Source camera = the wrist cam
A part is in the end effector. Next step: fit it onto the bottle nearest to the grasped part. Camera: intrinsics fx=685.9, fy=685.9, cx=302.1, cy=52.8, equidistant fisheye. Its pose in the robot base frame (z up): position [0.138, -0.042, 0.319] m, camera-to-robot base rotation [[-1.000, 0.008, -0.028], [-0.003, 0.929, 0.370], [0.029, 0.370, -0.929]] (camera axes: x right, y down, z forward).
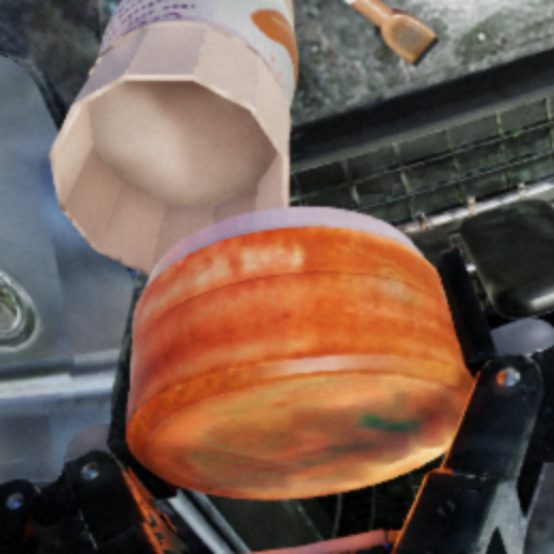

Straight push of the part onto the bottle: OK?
Not yet. Tilt the part's tail end 7.1 degrees left and 12.9 degrees closer to the camera, pivoting on its leading end. Move the part 33 mm left and 9 mm closer to the camera. Then slide it straight on.

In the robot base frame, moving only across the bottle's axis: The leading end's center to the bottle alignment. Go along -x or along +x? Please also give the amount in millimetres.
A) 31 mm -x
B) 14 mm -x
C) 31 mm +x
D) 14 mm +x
C

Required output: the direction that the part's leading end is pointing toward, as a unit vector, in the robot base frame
[0.09, -0.24, -0.97]

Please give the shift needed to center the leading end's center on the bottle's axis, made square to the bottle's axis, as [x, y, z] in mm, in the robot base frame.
[30.9, -13.3, 0.0]

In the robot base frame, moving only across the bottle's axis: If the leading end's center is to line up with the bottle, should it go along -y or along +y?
-y

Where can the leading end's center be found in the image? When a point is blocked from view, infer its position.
(287, 299)

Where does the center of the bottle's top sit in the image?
(167, 184)

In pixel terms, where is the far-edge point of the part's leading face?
(267, 366)

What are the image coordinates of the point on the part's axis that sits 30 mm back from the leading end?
(302, 413)

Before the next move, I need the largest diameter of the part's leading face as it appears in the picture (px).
283 px

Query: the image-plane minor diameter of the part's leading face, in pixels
159 px

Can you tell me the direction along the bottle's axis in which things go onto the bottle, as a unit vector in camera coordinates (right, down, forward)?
[-0.03, -0.37, 0.93]

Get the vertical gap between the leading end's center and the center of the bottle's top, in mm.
30 mm

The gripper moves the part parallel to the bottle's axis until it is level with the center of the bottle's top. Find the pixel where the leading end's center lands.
(286, 225)
